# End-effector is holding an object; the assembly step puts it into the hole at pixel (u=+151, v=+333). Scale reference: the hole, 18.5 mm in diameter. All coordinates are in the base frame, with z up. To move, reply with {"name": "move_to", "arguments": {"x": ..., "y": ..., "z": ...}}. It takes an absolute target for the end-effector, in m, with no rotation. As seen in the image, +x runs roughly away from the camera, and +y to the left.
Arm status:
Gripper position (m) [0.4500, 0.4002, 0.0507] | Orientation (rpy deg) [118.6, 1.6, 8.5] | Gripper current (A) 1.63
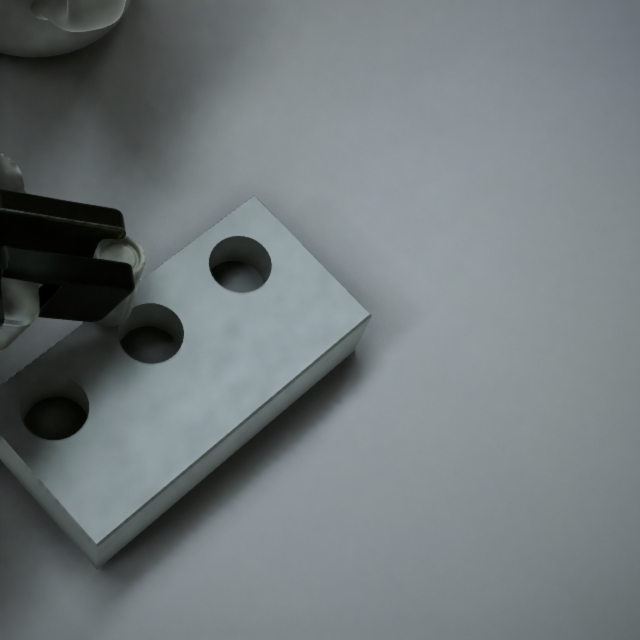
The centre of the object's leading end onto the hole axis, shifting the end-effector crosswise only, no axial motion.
{"name": "move_to", "arguments": {"x": 0.4419, "y": 0.3877, "z": 0.0507}}
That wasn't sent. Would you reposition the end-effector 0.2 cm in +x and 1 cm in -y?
{"name": "move_to", "arguments": {"x": 0.4520, "y": 0.3902, "z": 0.0507}}
